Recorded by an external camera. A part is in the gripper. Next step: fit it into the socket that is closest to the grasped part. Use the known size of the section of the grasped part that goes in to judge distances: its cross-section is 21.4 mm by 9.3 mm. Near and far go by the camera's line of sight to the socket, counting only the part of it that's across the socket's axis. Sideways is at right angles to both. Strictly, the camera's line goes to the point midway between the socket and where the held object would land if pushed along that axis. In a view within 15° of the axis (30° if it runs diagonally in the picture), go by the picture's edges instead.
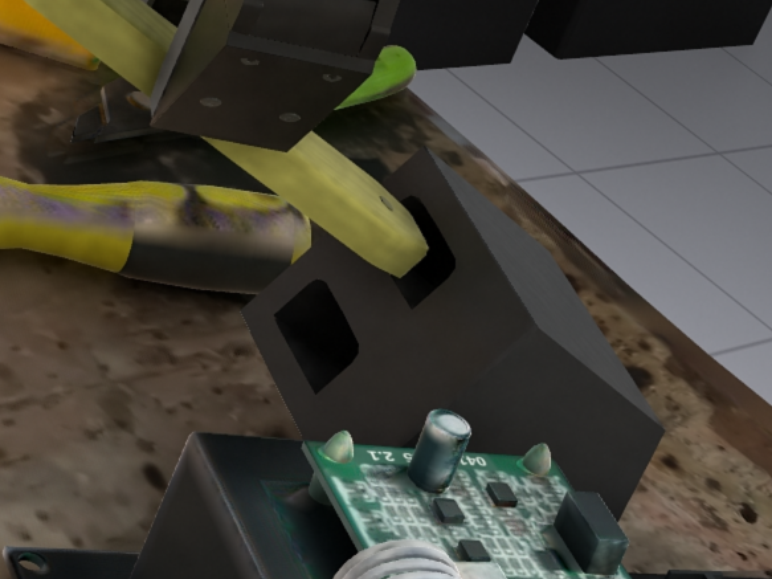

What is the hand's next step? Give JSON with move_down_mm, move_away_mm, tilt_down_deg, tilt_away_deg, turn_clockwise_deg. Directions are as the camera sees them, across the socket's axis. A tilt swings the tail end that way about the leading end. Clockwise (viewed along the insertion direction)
{"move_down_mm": -0.2, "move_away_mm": 0.0, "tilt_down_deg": -1, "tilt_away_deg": -1, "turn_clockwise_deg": -1}

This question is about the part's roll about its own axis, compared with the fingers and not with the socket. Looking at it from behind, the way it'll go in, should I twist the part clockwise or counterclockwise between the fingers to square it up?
clockwise

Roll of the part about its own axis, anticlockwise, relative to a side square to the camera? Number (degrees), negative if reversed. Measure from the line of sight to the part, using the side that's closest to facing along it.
-16.6
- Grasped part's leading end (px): (408, 247)
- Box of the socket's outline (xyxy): [367, 197, 455, 308]
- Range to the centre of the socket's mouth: 49.6 cm
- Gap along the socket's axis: 1.2 mm
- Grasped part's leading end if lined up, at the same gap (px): (409, 246)
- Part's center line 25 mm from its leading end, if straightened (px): (333, 188)
